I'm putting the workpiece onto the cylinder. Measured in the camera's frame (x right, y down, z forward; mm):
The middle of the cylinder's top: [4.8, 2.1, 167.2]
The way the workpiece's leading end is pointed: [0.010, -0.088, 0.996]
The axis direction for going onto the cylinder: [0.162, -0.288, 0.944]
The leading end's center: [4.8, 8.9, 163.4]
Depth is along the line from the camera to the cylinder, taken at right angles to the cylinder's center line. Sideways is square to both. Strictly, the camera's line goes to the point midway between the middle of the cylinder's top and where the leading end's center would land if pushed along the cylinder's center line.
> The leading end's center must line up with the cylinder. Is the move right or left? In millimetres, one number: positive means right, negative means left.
-2.8
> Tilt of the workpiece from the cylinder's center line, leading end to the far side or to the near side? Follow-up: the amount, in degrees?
14.3° to the far side
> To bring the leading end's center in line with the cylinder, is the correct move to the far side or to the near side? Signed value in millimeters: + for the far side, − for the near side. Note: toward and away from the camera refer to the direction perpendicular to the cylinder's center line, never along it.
-4.7
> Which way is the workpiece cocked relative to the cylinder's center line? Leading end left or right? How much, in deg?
3.7° left
